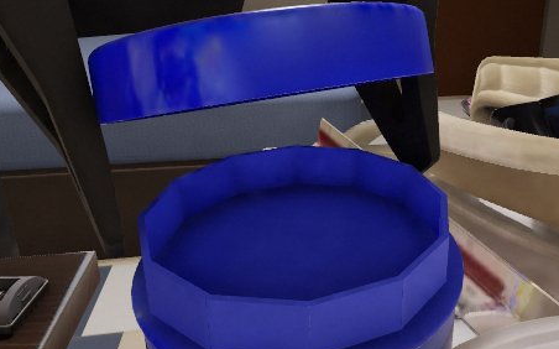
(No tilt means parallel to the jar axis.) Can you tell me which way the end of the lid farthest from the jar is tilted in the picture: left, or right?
Left

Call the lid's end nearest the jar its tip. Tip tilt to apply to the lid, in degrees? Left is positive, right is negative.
+7°

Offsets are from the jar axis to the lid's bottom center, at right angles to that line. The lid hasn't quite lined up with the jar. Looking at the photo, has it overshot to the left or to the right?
It has overshot to the left.

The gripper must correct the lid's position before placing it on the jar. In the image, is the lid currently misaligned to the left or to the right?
To the left

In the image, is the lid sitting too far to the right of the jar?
No

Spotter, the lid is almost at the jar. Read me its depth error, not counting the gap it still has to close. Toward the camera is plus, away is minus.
-13 mm

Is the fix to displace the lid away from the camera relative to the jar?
No

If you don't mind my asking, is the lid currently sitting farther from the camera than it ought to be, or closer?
farther

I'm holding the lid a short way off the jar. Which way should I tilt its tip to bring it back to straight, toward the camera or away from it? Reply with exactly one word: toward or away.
away
